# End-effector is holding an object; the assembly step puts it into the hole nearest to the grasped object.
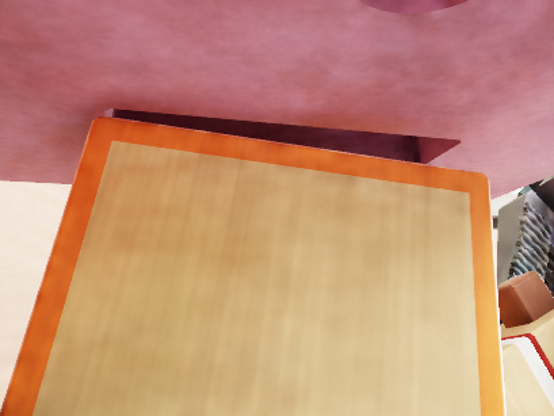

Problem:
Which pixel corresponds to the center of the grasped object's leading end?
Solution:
[291, 158]

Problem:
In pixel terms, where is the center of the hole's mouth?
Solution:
[287, 143]

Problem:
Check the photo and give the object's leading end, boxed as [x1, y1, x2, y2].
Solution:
[92, 111, 492, 196]

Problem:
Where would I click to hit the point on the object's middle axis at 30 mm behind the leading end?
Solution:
[268, 356]

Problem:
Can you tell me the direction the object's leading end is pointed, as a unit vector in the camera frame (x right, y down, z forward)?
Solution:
[0.11, -0.88, 0.45]

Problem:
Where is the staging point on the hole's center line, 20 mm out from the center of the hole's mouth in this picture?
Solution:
[289, 252]

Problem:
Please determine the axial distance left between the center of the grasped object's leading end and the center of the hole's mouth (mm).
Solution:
6 mm

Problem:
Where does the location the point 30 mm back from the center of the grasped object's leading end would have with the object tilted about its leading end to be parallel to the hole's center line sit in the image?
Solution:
[295, 357]

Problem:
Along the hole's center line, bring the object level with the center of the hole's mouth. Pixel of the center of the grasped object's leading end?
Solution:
[290, 126]

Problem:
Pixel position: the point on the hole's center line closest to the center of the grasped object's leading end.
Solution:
[288, 173]

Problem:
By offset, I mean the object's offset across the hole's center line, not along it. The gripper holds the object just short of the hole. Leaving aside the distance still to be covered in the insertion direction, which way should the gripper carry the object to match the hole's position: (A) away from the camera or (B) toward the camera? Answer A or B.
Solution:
A

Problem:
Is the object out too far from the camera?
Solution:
No

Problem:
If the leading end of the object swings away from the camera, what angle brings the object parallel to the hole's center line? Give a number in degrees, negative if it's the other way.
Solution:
-0.7

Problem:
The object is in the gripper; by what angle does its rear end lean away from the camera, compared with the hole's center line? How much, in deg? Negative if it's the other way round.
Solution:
-0.7

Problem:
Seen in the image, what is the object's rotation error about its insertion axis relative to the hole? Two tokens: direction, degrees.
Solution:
anticlockwise 8.6

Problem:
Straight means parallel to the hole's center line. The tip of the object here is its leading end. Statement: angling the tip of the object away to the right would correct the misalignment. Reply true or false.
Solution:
false

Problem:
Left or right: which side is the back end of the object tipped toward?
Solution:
Left
